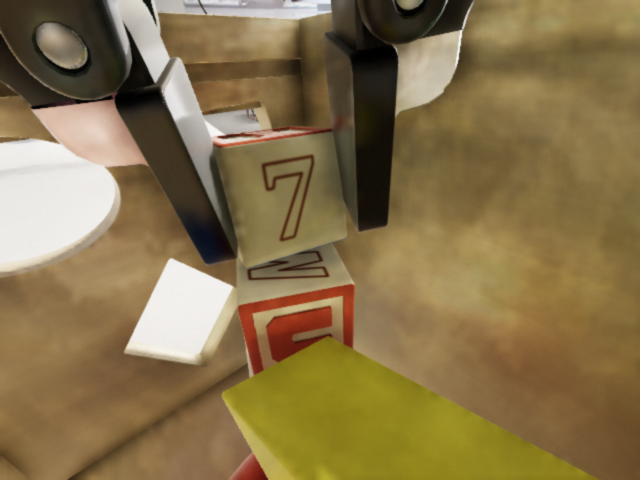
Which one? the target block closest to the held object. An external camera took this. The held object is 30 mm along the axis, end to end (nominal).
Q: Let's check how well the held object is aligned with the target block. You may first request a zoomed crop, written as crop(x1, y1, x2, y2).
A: crop(90, 80, 380, 370)
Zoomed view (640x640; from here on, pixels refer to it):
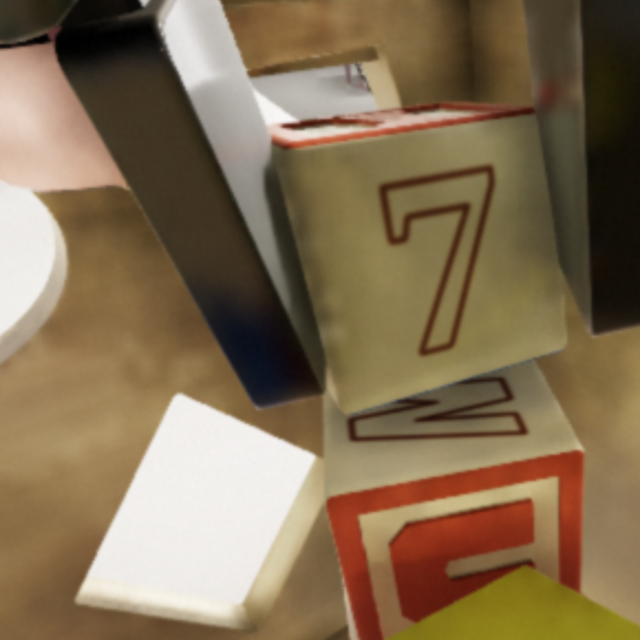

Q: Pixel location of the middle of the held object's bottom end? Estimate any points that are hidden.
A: (422, 344)

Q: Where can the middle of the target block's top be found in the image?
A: (439, 399)

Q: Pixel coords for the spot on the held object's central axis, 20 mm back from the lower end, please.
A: (399, 201)

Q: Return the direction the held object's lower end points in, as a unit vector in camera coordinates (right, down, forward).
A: [0.09, 0.90, 0.42]

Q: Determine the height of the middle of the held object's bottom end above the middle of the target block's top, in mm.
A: 3.0

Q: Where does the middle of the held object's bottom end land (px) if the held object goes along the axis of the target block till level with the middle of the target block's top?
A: (424, 362)

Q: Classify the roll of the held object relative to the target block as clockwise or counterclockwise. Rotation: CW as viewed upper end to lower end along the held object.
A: Counterclockwise

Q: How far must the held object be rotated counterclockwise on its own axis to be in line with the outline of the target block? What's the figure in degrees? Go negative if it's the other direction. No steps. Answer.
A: -13.8

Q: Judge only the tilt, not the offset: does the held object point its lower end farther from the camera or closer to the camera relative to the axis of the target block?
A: Closer

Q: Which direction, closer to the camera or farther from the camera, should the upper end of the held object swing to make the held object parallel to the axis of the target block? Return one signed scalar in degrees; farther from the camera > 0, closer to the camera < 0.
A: -6.6

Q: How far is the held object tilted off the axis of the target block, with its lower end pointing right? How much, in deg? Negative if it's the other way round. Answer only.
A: 1.9

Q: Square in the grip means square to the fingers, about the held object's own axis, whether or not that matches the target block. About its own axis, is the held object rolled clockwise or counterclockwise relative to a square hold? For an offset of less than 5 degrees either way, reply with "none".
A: Counterclockwise

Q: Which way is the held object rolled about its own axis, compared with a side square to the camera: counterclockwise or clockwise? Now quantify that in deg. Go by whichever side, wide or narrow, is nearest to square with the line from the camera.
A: 16.8 degrees counterclockwise

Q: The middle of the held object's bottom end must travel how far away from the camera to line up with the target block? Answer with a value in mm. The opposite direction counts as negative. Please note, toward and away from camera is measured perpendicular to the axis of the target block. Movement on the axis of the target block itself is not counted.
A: -9.7

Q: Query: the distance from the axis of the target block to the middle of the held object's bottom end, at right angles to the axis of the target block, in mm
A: 9.8
